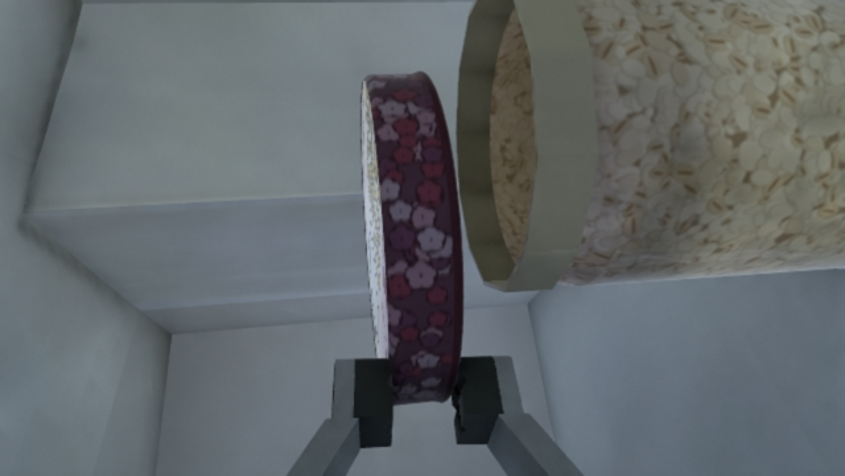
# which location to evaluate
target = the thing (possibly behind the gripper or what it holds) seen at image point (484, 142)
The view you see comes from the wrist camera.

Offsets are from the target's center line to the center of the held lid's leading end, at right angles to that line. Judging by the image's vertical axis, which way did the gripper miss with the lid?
Down
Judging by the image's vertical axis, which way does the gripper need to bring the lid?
Up
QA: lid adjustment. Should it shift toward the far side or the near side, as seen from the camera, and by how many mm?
Near side, 6 mm
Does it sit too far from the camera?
Yes.
